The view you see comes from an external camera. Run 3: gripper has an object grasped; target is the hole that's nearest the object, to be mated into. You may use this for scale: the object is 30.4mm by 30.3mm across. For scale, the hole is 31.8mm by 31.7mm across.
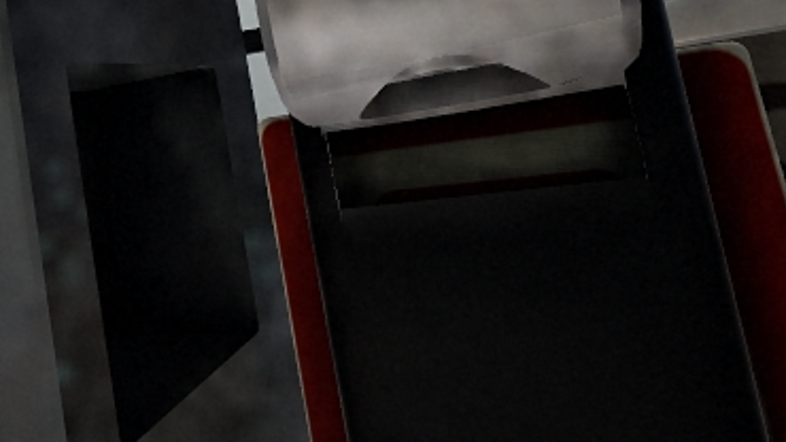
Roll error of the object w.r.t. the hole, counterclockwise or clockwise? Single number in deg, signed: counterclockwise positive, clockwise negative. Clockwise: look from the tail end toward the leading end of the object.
-3
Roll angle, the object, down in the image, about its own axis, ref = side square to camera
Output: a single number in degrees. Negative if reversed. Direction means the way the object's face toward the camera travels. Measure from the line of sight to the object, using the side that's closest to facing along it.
10
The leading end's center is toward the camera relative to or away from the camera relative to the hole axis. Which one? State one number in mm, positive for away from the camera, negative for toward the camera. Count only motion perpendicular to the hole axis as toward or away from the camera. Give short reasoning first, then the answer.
Leading end at [335, 279], hole at [178, 218]
Gap along the axis ≈ 13.8 mm
Pushed straight in, it lands at [201, 284]
Its miss has a component of 18.3 px away from the camera
Scale that way ≈ 4.41 px/mm
Offset = 18.3 / 4.41 = 4.1 mm
=> 4.1
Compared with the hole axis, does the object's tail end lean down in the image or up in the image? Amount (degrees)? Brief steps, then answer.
Leading end at [335, 279]
30 mm back along its center line: [746, 260]
If it were straight, that would be at [749, 266]
The difference has a component of 6.5 px up in the image
At about 14.84 px/mm, that's 6.5 / 14.84 = 0.4 mm
Its tail end leans asin(0.4 / 30) = 1° that way, so its leading end points down in the image
=> Up, 1 degree
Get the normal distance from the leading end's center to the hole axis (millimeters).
7.8 mm
